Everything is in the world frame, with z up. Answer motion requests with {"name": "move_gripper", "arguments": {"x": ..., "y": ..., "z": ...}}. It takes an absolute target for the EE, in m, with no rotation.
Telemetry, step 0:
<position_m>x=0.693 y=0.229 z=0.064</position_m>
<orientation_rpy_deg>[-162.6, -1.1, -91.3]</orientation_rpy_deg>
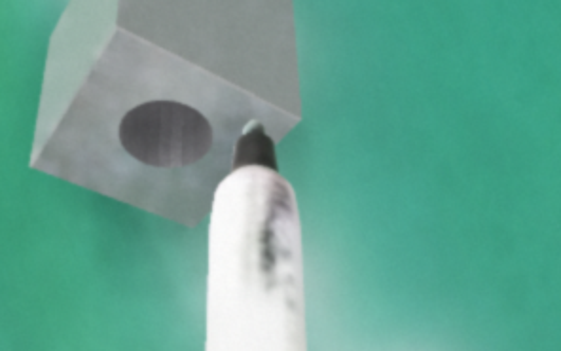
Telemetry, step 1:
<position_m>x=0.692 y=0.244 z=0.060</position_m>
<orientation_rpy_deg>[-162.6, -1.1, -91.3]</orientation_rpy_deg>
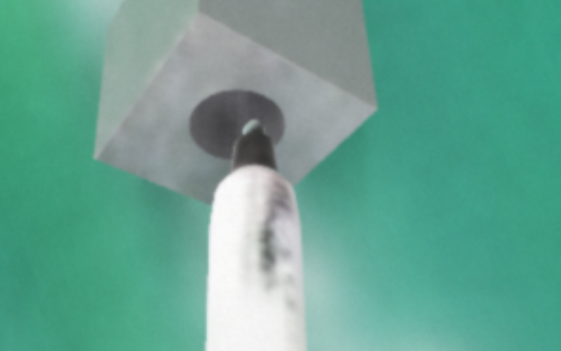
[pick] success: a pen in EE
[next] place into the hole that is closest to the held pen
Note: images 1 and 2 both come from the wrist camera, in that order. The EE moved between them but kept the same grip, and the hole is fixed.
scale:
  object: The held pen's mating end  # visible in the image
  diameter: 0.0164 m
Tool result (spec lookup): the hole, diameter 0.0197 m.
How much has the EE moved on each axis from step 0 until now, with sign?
x=-0.001 y=0.015 z=-0.004

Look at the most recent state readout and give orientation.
[-162.6, -1.1, -91.3]
